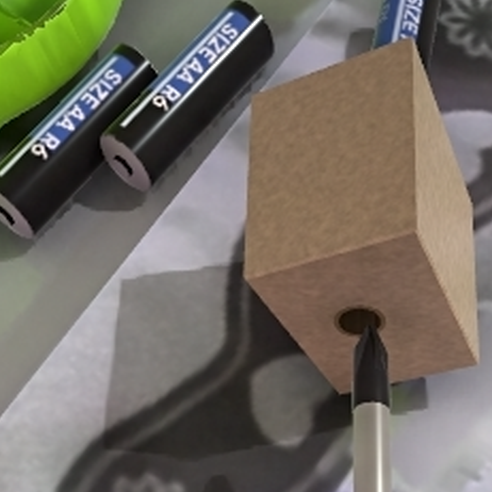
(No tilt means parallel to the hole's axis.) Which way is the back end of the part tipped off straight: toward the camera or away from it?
The back end is tipped toward the camera.
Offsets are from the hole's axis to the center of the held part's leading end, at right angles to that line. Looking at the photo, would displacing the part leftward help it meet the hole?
Yes
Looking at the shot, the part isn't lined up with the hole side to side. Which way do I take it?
Left
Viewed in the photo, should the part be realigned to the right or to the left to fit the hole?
Left
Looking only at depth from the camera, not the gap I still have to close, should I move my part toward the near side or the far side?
Toward the far side.
